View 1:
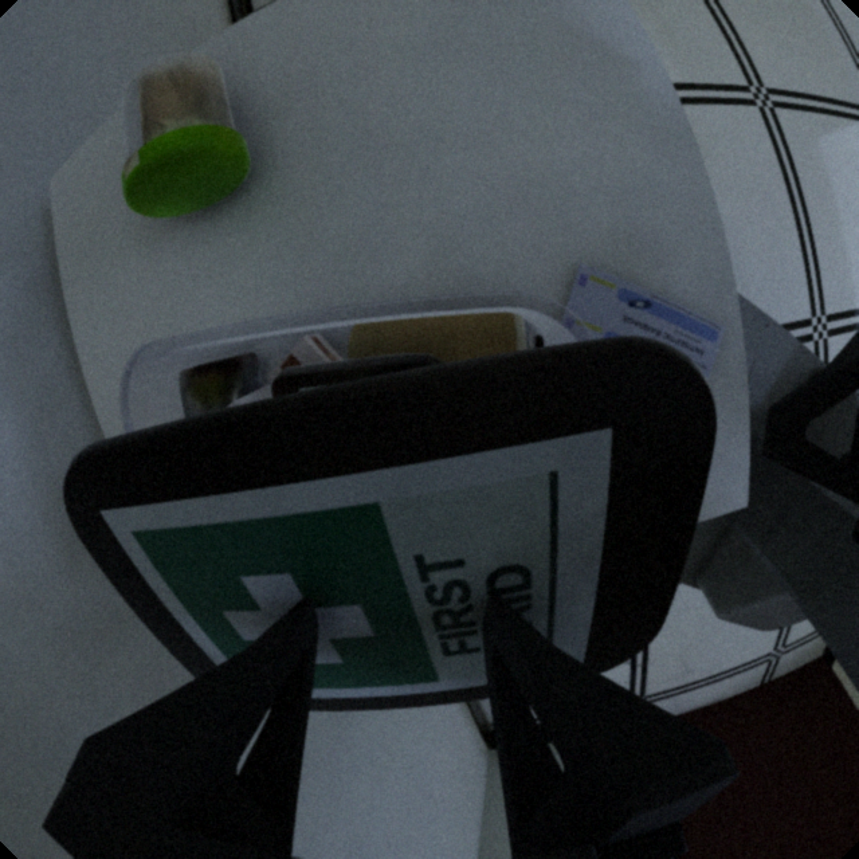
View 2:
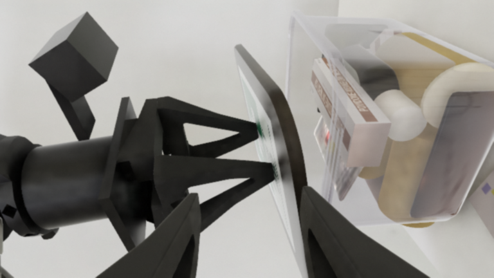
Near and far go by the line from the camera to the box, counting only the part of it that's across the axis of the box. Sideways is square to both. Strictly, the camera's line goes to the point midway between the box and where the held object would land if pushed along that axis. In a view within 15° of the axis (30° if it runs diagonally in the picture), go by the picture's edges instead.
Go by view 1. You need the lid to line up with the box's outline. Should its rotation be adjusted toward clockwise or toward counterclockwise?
It should be adjusted toward clockwise.

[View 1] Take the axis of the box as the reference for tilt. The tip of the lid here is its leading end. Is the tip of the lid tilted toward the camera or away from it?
toward

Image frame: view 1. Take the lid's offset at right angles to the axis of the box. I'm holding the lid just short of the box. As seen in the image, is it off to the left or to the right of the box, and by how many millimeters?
To the right, 30.6 mm

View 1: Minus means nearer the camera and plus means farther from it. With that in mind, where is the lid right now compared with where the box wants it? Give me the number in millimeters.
+1.3 mm

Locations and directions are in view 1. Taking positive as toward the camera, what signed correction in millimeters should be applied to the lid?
+1.3 mm

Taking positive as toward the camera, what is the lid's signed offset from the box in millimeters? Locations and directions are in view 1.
-1.3 mm

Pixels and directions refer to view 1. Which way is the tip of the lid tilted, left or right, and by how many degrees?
Left, 13.4 degrees

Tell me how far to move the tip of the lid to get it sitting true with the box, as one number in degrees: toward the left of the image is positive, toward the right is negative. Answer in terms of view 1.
-13.4°

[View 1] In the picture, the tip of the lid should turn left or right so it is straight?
right
